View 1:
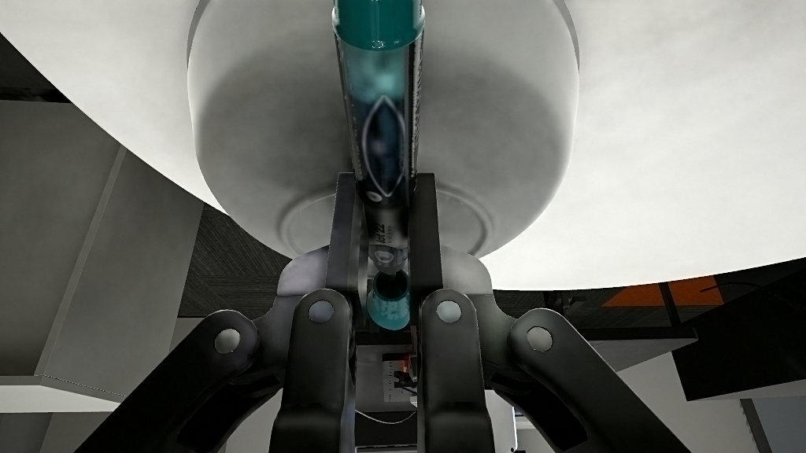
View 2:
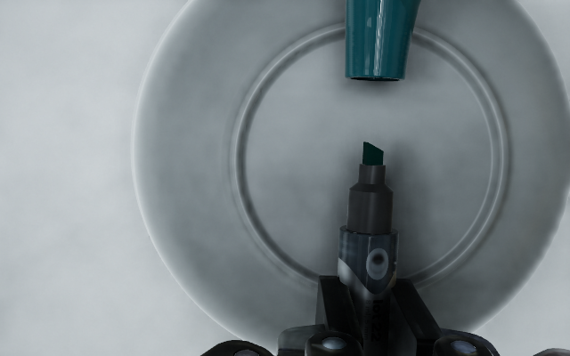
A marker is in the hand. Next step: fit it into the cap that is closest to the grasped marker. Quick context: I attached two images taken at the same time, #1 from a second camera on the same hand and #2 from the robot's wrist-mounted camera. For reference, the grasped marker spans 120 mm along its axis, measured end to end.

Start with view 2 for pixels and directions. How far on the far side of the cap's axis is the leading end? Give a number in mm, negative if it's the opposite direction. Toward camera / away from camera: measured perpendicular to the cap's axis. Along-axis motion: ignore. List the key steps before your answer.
View 2: leading end at [370, 142], cap at [374, 79]
View 1: leading end at [392, 272], cap at [391, 283]
Let g be the gap along the axis, d the offset away from view 2's camera, and s the offset to the right in view 2
s ≈ 0.1 mm
In view 2 it looks 16.9 mm out along the axis: 1.0 g + 0.07 d = 16.9
In view 1 it looks 4.5 mm out along the axis: 0.37 g + 0.92 d - 0.15 s = 4.5
Solving: g = 17.0 mm, d = -1.9 mm
Final answer: -1.9
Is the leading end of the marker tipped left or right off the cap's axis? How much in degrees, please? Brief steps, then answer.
Leading end at [370, 142]
30 mm back along its center line: [365, 249]
If it were straight, that would be at [364, 249]
The difference has a component of 1.0 px right
At about 3.63 px/mm, that's 1.0 / 3.63 = 0.3 mm
Its rear end leans asin(0.3 / 30) = 1° that way, so its leading end points left
Final answer: 1 degree left
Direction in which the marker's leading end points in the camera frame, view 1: [-0.01, 0.48, 0.88]
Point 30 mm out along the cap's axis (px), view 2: [367, 188]
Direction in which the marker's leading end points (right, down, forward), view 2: [0.04, -0.99, -0.10]
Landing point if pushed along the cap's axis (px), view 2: [374, 78]
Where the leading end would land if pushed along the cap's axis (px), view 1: [392, 288]
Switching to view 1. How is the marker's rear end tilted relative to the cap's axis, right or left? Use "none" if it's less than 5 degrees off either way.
none
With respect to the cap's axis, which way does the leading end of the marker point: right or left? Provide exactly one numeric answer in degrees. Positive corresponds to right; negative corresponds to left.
0
